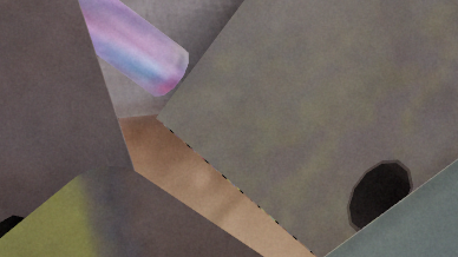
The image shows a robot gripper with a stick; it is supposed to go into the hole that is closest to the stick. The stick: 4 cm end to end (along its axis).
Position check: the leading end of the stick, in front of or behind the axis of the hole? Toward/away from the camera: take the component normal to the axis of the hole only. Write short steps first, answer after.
Leading end at (169, 72), hole at (379, 197)
Gap along the axis ≈ 29.0 mm
Pushed straight in, it lands at (344, 200)
Its miss has a component of 26.4 px away from the viewer
Scale that way ≈ 6.35 px/mm
Offset = 26.4 / 6.35 = 4.2 mm
=> behind

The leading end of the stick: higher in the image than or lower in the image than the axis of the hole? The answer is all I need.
lower
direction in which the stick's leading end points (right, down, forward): [0.75, 0.55, 0.37]
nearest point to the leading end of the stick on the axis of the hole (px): (203, 66)
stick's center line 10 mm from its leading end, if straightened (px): (104, 24)
